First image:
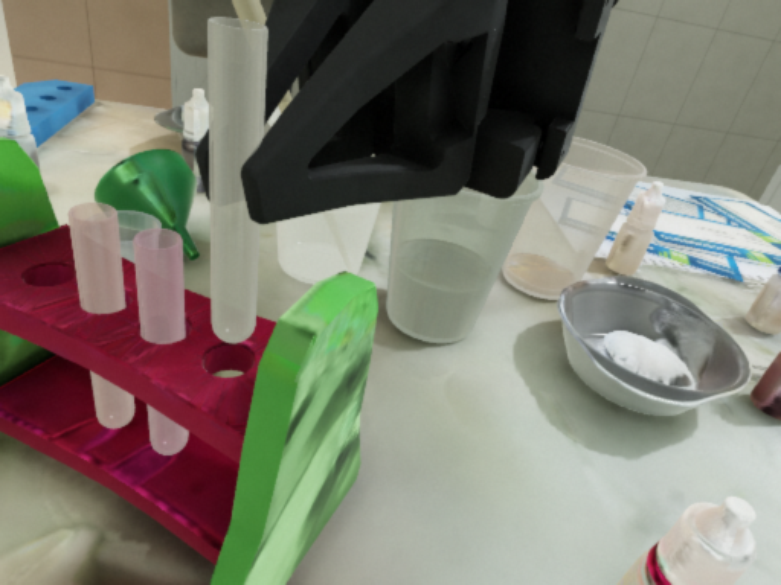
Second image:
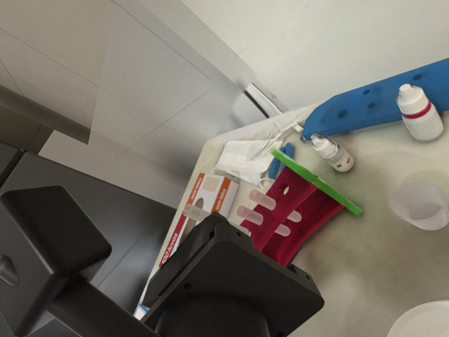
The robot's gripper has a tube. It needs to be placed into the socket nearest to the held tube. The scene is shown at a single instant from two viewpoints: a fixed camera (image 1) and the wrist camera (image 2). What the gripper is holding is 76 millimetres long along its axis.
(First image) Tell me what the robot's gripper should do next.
Move the tube 1.0 mm to the left and 5.6 mm nearer to the camera. Then slide it straight in.
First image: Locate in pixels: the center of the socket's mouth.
[228, 359]
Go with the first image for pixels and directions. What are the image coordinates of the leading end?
[233, 338]
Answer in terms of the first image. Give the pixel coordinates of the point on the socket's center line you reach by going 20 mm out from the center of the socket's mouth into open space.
[230, 294]
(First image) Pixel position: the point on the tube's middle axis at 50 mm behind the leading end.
[236, 155]
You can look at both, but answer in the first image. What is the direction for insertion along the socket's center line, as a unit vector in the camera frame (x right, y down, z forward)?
[-0.18, 0.83, 0.53]
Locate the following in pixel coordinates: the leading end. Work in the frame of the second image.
[247, 235]
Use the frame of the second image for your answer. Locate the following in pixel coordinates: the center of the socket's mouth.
[246, 234]
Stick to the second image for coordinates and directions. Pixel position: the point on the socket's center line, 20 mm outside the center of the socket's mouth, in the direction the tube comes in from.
[232, 228]
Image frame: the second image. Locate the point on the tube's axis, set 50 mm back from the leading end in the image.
[210, 219]
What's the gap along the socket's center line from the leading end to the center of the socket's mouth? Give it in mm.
2.4 mm
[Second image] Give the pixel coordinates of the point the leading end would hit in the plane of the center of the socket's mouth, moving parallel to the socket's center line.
[249, 235]
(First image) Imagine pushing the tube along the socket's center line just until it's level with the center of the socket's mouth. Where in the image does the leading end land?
[233, 345]
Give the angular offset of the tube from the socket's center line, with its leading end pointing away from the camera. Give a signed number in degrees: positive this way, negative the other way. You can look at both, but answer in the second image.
-1
